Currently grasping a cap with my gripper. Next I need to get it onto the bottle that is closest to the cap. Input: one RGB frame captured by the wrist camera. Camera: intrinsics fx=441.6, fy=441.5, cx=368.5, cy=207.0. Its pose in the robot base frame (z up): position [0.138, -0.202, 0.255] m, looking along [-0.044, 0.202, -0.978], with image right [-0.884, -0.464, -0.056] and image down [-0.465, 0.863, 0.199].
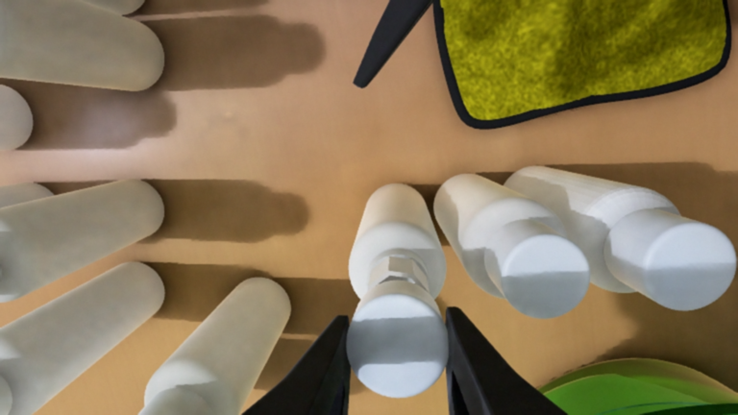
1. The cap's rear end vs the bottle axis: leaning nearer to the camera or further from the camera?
nearer

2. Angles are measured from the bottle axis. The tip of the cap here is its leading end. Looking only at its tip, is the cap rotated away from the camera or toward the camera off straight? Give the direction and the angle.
Away from the camera, 13°

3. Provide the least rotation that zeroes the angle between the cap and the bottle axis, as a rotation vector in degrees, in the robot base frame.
[-11, -7, 0]
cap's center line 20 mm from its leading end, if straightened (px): (398, 361)

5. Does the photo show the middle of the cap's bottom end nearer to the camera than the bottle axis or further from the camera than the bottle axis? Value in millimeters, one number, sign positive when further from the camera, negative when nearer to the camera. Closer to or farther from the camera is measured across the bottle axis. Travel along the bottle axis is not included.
3.0
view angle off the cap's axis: 13 deg

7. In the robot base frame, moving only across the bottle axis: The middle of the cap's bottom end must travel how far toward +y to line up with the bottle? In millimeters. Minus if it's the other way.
-2.7
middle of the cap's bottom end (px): (397, 323)

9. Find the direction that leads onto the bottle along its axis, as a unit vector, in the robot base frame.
[0.00, 0.00, -1.00]
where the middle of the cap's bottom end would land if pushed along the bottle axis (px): (397, 310)
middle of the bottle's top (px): (397, 301)
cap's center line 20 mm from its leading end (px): (397, 343)

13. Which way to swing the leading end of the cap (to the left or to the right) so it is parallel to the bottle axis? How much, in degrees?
0 deg
